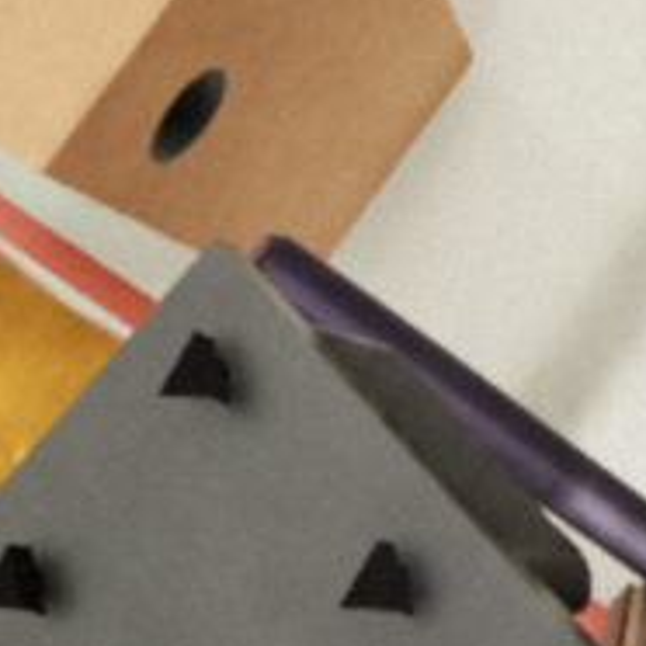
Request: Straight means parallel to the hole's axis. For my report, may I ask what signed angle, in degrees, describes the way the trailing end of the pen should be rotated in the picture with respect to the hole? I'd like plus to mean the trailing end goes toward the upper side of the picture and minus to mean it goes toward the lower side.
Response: +2°
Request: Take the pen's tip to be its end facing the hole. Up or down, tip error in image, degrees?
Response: Up 2°
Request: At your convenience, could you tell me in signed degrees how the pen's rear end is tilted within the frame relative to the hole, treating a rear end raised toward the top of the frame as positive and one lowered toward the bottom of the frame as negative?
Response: -2°
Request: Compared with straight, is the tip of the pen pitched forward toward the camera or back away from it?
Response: The tip is pitched forward toward the camera.
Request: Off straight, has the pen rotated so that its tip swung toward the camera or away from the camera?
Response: Toward the camera
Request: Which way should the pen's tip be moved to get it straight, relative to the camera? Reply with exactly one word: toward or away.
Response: away
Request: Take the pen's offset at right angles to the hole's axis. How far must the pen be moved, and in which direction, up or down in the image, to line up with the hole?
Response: 6.8 mm up
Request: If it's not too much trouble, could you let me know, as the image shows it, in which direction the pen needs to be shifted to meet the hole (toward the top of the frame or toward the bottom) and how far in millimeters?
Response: Toward the top of the frame, 6.8 mm
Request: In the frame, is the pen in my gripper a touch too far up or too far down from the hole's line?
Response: down
